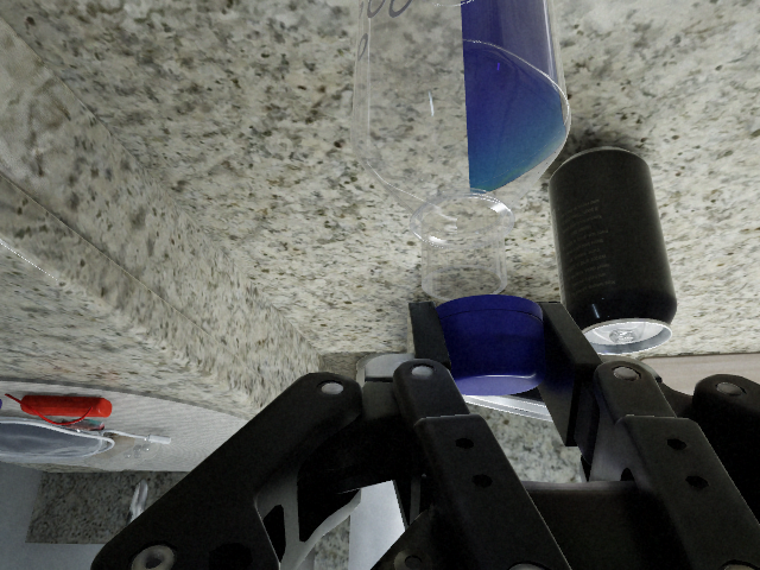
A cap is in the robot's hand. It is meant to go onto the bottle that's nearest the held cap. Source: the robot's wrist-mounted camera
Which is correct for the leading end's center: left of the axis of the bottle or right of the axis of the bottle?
right
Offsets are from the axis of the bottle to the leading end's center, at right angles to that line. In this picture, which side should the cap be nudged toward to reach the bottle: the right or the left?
It should be nudged toward the left.
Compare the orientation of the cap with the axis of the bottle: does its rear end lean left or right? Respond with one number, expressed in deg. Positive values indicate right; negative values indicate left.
1
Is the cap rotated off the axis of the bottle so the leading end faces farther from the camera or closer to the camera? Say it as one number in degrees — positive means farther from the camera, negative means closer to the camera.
-3
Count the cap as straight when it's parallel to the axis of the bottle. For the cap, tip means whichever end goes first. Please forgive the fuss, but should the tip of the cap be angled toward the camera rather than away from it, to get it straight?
No
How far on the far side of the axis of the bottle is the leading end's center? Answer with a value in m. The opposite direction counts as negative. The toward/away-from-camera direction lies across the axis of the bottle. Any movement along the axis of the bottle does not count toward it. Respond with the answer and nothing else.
-0.0098
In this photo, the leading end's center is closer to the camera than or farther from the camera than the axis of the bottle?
closer
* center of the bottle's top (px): (464, 284)
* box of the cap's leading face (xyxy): [429, 293, 541, 331]
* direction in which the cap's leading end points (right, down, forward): [0.01, -0.92, 0.38]
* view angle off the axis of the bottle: 64°
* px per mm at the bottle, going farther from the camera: 1.5
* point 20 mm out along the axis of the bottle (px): (466, 348)
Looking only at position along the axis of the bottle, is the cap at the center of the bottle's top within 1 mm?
no
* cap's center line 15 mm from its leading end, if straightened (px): (487, 367)
